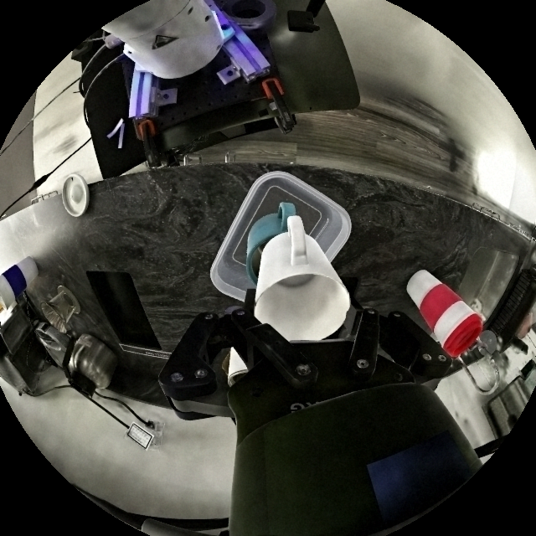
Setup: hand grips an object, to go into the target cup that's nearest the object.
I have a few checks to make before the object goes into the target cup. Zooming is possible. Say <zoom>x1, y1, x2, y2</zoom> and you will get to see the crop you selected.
<zoom>190, 190, 360, 360</zoom>
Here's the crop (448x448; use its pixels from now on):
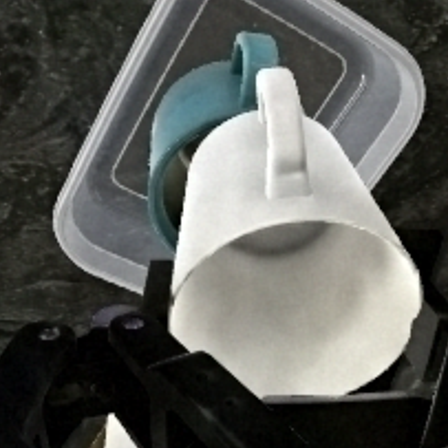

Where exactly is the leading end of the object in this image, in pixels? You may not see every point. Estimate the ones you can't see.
(268, 184)

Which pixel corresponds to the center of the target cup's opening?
(242, 203)

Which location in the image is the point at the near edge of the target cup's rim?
(222, 124)

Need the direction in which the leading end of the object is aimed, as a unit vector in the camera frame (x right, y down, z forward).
[0.00, -0.51, 0.86]

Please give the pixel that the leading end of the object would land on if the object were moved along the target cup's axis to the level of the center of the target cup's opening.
(265, 172)

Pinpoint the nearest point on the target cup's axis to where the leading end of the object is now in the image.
(244, 215)

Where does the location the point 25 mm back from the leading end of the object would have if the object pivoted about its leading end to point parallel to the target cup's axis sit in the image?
(277, 217)

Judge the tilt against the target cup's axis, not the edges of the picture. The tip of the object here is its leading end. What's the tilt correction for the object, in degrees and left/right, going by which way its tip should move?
1.8° left

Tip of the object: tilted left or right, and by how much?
Right by 1.8°

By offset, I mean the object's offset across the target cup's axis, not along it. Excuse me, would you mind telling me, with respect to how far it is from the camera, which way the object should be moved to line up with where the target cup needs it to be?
Farther from the camera

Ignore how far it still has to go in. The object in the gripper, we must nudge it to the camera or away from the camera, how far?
Away from the camera, 12 mm.

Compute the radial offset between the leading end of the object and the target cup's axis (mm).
17
